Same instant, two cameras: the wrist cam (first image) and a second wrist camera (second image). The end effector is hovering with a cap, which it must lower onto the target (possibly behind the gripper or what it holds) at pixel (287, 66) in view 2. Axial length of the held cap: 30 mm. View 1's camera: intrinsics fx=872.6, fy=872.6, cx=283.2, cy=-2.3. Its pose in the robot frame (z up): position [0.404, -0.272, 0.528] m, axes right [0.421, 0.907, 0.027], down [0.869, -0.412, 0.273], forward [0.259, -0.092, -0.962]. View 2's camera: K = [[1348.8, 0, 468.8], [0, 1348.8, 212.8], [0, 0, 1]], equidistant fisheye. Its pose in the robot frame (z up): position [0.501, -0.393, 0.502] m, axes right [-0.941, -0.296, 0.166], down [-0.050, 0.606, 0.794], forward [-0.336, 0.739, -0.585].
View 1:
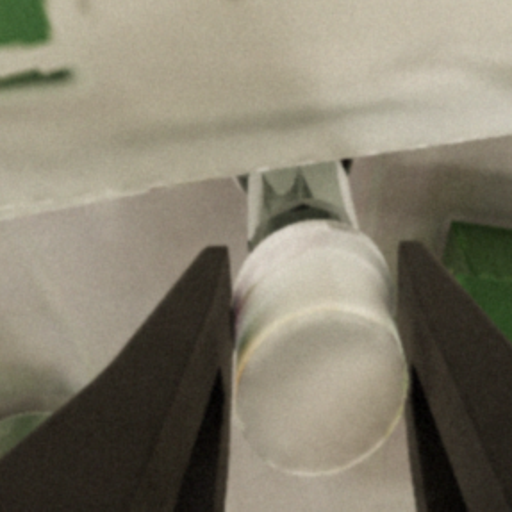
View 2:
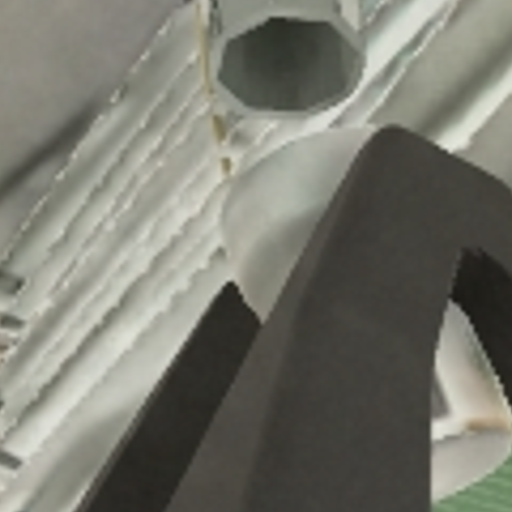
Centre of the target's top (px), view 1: [304, 246]
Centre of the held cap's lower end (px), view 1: [310, 293]
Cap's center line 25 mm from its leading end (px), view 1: [319, 374]
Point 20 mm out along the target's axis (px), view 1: [312, 329]
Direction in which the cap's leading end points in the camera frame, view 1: [-0.01, -0.01, 1.00]
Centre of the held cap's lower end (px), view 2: [317, 190]
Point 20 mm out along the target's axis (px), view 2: [305, 226]
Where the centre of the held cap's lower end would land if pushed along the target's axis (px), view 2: [303, 73]
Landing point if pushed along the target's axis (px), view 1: [304, 235]
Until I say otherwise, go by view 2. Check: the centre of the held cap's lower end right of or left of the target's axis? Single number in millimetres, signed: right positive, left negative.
1.5
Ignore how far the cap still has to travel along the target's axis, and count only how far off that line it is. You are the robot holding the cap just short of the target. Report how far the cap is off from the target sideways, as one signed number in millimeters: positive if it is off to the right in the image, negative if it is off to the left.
+1.5 mm
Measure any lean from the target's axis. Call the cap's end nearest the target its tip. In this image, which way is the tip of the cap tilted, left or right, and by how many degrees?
Left, 12.2 degrees
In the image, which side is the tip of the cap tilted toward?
Left
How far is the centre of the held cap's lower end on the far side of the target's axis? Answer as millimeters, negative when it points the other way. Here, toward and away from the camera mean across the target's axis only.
1.3
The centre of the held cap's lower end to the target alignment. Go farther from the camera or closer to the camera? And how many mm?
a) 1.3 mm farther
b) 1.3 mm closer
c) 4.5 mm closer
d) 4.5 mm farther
b
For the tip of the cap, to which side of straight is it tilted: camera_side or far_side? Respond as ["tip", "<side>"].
["tip", "camera_side"]
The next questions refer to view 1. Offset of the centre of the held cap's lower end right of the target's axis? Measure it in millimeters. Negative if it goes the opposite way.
0.2
